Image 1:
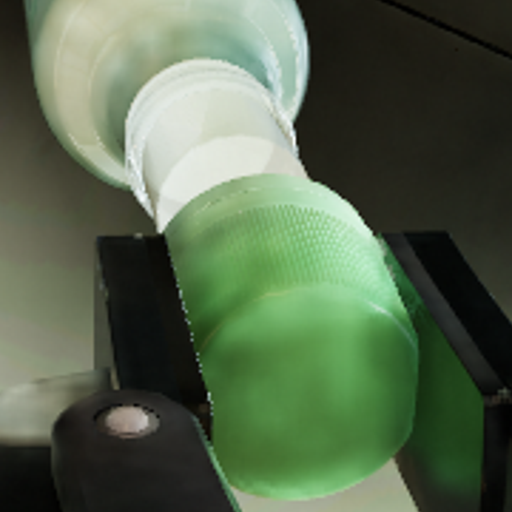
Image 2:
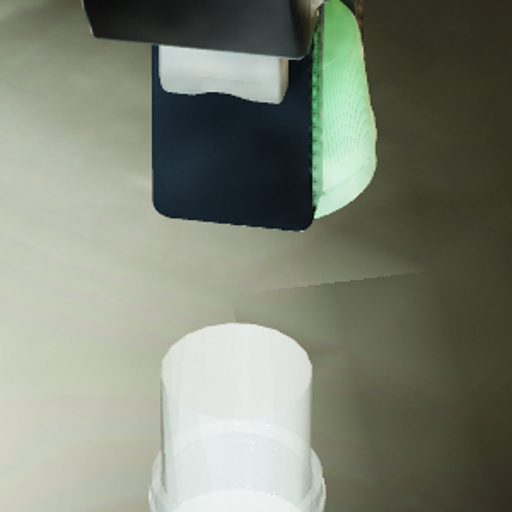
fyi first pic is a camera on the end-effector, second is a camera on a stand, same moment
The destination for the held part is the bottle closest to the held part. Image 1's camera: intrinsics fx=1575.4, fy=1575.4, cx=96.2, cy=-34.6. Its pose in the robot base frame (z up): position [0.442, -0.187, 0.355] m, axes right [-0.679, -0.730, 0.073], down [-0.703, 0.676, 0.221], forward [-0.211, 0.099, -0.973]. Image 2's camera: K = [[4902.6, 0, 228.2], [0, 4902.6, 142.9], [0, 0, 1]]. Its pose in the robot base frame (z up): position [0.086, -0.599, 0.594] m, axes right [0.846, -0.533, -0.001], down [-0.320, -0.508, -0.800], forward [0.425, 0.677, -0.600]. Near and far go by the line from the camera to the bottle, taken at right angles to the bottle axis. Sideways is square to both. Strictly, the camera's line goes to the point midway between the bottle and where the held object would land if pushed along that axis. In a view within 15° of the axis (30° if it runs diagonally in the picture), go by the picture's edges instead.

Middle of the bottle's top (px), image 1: [235, 211]
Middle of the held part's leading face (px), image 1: [261, 274]
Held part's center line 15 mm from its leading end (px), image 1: [286, 353]
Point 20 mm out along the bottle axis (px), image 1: [262, 274]
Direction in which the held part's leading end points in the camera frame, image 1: [-0.07, -0.34, 0.94]
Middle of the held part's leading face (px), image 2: [283, 171]
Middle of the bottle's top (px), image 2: [236, 370]
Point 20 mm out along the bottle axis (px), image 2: [236, 256]
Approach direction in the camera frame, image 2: [0.00, 0.80, 0.60]
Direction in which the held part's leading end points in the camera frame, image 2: [0.12, 0.81, 0.57]
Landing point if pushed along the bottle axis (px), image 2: [282, 363]
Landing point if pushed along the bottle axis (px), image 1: [216, 169]

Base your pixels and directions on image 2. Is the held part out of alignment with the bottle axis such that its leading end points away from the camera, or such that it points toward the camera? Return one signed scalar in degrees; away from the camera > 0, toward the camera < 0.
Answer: -1.5

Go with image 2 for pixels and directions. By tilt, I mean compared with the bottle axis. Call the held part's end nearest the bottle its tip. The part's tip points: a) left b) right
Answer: b

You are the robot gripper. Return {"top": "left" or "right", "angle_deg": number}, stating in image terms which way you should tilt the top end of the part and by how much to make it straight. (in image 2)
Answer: {"top": "right", "angle_deg": 7.1}

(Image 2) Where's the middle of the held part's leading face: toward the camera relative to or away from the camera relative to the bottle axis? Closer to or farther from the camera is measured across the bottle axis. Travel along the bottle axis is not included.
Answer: Away

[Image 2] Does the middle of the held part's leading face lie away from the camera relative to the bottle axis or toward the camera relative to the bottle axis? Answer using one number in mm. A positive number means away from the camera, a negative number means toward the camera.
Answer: +2
